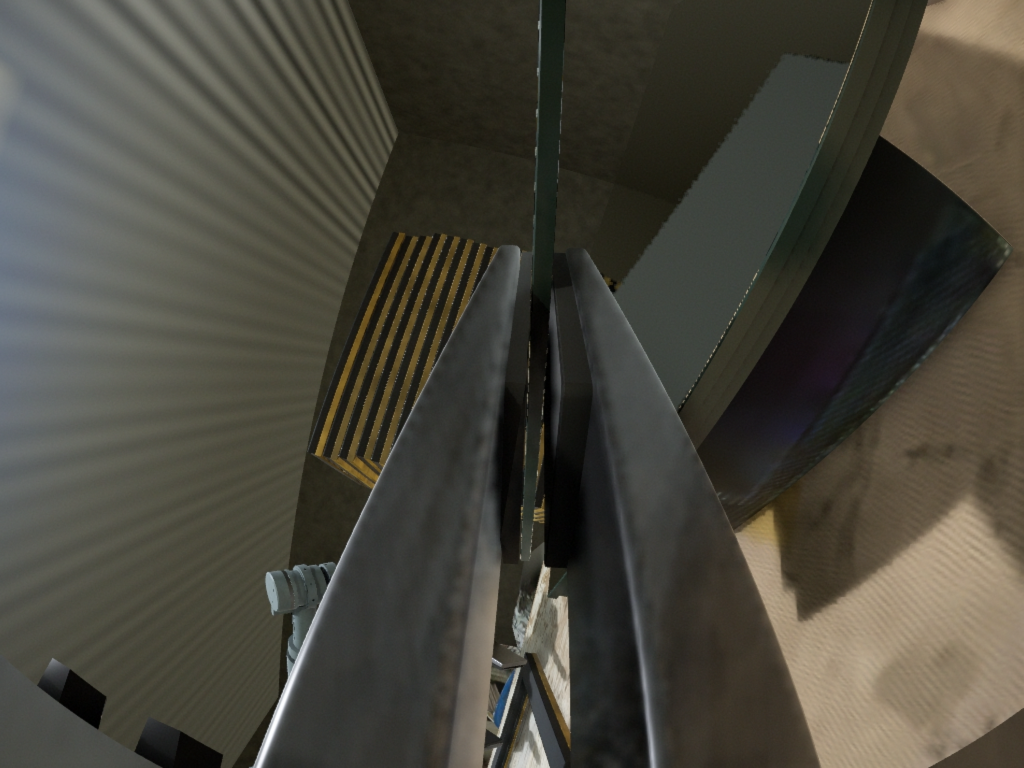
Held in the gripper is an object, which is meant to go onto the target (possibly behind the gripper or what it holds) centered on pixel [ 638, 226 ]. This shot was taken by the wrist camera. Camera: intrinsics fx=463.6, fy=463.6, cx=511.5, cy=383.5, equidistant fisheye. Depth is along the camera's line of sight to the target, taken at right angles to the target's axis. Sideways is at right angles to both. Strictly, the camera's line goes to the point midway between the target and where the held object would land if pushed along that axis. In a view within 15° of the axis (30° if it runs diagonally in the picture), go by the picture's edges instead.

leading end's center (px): [544, 198]
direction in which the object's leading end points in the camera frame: [1.00, 0.04, -0.04]
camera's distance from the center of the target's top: 14.5 cm
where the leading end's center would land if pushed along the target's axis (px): [633, 225]
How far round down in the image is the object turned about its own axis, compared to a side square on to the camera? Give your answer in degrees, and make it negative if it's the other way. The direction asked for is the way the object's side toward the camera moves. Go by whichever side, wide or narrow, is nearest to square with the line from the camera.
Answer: 22
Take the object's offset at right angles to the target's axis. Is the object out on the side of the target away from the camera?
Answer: Yes
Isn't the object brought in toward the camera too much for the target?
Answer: No
